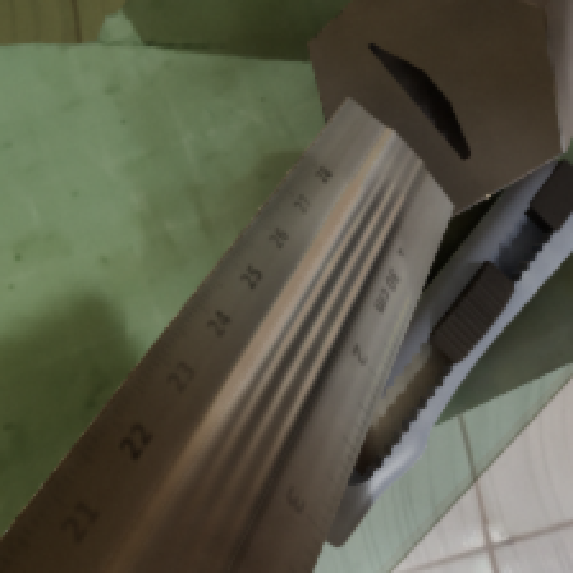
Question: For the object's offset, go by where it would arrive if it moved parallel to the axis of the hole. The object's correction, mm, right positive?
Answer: -4.6 mm

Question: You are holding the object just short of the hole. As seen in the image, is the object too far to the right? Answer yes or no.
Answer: Yes

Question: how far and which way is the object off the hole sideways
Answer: 4.6 mm right

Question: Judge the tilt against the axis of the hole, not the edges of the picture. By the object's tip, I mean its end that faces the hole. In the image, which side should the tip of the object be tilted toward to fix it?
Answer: Right

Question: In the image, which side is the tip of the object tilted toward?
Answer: Left

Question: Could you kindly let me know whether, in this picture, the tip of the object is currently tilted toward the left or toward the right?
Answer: The tip is tilted toward the left.

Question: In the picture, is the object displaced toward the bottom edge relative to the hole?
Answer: Yes

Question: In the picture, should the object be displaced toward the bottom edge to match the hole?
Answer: No

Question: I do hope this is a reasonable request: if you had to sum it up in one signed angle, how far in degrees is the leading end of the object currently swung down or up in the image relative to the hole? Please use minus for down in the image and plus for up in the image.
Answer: +4°

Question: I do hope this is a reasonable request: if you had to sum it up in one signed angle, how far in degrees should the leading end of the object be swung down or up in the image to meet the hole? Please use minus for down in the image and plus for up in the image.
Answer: -4°

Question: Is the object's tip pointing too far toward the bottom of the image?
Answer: No
